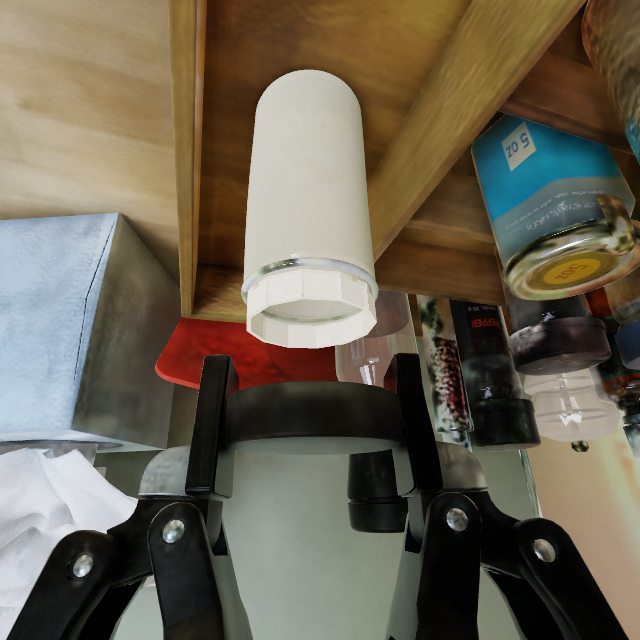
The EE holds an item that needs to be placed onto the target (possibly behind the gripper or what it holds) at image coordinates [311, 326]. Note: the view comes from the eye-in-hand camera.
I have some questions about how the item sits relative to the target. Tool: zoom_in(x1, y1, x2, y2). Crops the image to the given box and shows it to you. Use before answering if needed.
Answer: zoom_in(190, 230, 460, 500)
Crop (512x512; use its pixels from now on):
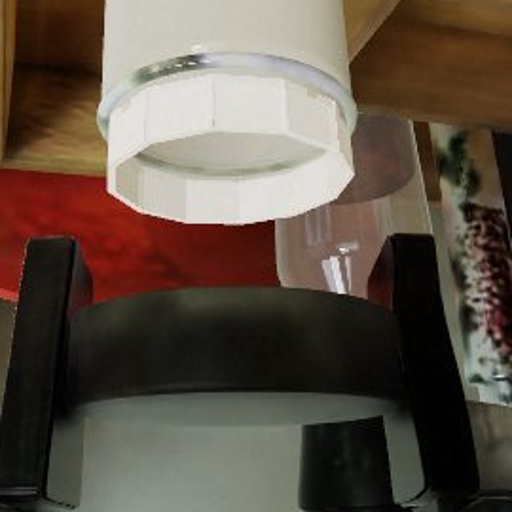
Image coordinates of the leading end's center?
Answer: (234,325)
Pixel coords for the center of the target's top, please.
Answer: (229,183)
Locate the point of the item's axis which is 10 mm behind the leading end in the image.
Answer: (235,390)
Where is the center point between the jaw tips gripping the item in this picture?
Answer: (232,243)
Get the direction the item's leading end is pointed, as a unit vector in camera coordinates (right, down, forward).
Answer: [-0.02, -0.91, 0.41]
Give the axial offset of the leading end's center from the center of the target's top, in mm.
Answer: 27.0
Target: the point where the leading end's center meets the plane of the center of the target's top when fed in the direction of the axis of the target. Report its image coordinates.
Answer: (229,169)
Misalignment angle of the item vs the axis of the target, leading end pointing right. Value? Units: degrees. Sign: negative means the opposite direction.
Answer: 1
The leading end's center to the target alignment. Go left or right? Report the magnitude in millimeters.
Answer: 0.1 mm left
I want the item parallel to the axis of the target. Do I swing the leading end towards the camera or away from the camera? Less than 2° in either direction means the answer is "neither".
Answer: neither
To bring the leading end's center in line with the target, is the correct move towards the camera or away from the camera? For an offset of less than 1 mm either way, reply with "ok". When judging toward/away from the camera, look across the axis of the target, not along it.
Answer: Away
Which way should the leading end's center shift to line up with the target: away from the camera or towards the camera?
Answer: Away
